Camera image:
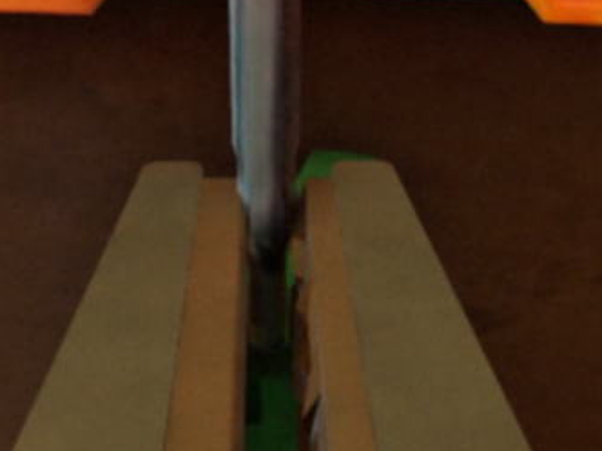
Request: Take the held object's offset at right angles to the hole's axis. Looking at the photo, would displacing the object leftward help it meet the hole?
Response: Yes
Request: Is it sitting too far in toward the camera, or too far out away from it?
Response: Too far out away from it
